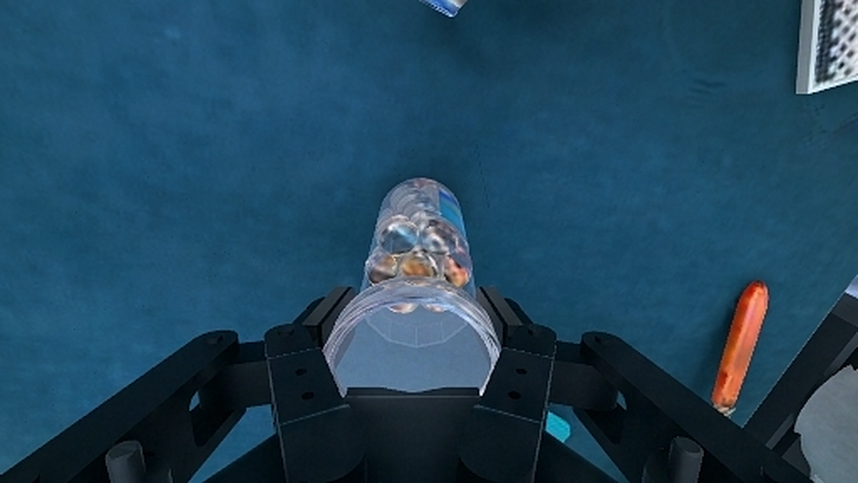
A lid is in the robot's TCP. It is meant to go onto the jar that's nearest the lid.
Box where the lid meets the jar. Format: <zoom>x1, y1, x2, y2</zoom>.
<zoom>300, 180, 600, 480</zoom>
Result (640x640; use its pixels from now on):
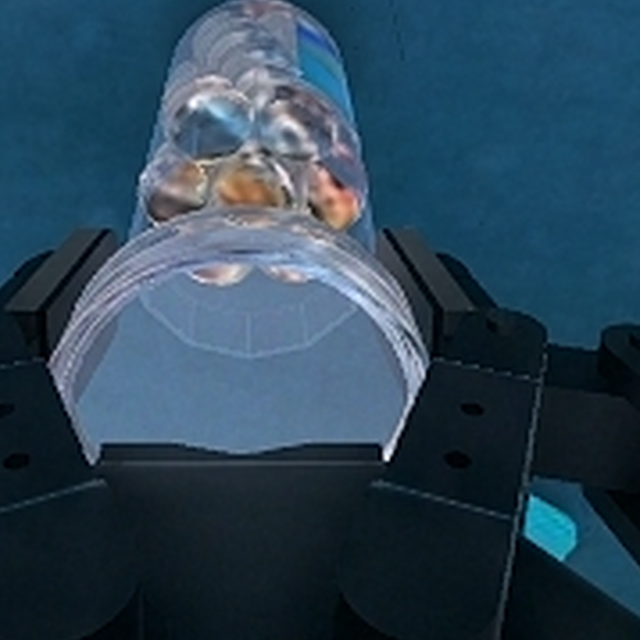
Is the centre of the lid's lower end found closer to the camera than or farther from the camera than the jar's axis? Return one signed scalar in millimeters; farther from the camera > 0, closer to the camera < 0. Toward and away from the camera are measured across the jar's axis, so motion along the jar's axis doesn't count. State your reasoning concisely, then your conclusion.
Leading end at (243, 373), jar at (253, 254)
Gap along the axis ≈ 34.2 mm
Pushed straight on, it lands at (242, 258)
Its miss has a component of 3.0 px farther from the camera
Scale that way ≈ 4.49 px/mm
Offset = 3.0 / 4.49 = 0.7 mm
=> 0.7
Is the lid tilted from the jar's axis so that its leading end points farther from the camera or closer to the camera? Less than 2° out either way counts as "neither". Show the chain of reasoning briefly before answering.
If it were straight, the lid would be seen about 39° from end-on
It's seen about 30° from end-on
Its tail end leans 39 - 30 = 9° closer to the camera, so its leading end points farther from the camera
=> Farther
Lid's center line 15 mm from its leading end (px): (244, 431)
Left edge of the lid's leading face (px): (63, 379)
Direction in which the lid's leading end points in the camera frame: [-0.05, -0.23, 0.97]
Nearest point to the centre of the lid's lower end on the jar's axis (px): (256, 369)
